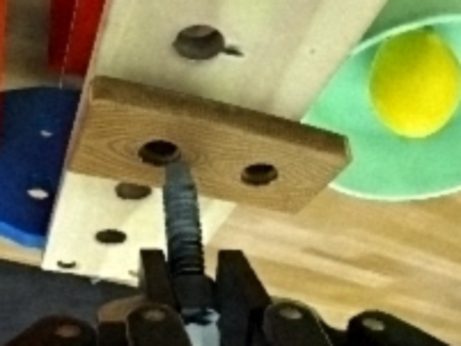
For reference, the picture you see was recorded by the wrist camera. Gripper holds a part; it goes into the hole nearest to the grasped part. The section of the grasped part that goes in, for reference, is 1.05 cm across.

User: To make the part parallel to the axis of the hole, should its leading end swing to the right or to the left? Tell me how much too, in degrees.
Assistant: right, 3°
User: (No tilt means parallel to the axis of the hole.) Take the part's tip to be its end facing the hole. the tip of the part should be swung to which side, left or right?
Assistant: right
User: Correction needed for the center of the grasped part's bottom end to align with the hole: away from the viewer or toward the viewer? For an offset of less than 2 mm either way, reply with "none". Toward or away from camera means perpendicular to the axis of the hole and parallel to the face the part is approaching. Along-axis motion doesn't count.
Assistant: toward
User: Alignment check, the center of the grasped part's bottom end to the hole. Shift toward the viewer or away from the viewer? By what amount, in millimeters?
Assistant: toward, 5 mm
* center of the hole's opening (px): (159, 153)
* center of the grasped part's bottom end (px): (177, 167)
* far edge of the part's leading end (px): (177, 175)
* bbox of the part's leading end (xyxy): [164, 160, 190, 175]
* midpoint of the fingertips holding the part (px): (188, 281)
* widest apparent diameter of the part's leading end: 26 px
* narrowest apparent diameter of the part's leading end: 15 px
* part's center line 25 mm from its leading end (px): (183, 235)
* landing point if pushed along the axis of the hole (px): (177, 163)
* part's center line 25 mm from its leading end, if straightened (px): (179, 236)
